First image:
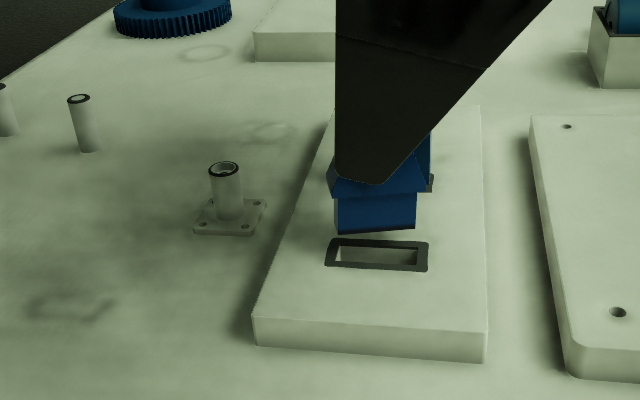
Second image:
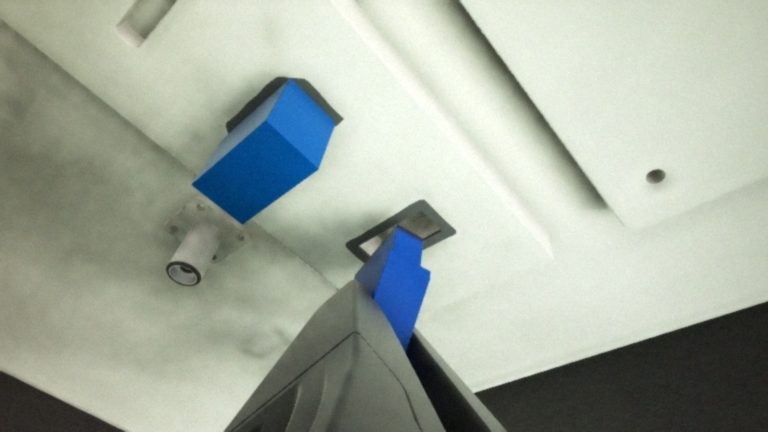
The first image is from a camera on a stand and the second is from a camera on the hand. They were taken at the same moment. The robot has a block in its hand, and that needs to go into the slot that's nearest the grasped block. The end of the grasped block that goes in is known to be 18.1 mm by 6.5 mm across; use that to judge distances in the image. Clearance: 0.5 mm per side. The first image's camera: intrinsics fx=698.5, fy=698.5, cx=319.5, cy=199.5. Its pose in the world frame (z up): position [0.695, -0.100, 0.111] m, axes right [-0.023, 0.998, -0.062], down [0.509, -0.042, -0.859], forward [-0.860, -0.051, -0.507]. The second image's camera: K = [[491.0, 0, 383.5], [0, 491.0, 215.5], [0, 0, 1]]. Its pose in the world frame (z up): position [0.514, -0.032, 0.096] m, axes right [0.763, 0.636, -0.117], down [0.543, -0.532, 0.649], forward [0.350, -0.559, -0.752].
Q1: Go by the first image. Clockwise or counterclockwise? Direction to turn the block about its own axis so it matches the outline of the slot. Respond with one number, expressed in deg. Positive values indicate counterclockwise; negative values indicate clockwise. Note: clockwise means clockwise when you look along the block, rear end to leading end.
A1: -18
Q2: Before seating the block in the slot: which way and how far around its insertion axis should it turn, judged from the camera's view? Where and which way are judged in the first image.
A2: clockwise 18°
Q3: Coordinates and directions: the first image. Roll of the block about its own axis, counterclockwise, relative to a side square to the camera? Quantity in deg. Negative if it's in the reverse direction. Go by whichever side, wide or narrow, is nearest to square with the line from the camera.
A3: 12
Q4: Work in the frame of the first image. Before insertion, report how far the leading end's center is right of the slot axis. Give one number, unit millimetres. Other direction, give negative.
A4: 0
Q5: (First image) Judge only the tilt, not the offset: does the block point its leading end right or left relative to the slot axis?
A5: left
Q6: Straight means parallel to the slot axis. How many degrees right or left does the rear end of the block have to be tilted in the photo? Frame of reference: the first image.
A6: 2° left.
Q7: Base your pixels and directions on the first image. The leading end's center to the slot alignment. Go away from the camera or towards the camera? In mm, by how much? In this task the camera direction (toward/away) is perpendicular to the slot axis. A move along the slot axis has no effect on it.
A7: towards, 2 mm
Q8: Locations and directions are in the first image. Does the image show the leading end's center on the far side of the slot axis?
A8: yes
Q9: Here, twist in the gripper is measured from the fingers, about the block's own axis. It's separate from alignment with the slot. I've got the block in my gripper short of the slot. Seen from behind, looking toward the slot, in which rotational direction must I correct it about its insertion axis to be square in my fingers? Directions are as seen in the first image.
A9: Clockwise
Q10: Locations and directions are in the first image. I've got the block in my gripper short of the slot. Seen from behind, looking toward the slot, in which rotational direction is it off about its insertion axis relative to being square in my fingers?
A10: Counter-clockwise
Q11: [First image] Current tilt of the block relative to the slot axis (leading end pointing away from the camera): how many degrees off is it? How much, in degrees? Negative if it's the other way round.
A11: -3
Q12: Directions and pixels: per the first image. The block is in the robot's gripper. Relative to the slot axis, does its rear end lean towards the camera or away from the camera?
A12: away
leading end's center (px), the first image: x=374, y=225
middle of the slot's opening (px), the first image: x=376, y=254
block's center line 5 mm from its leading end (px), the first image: x=374, y=206
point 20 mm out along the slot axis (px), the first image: x=374, y=180
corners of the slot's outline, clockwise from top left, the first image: x=339, y=243, x=418, y=247, x=416, y=265, x=334, y=260
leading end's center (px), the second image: x=387, y=257
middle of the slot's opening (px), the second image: x=398, y=239
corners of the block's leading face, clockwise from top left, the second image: x=397, y=224, x=423, y=238, x=379, y=287, x=354, y=275
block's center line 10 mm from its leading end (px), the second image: x=381, y=290
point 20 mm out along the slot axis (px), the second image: x=388, y=308
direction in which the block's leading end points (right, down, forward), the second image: [0.13, -0.60, 0.79]
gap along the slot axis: 7 mm
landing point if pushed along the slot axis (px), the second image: x=391, y=235
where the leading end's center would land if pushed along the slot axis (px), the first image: x=374, y=249
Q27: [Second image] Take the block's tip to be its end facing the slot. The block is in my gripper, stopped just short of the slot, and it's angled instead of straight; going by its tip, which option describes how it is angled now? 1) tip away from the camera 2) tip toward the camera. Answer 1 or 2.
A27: 1
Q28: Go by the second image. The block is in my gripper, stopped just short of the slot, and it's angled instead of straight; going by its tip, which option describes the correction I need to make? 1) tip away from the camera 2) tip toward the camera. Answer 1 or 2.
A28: 2
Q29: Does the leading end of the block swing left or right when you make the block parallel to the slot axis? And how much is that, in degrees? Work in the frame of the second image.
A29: left, 1°
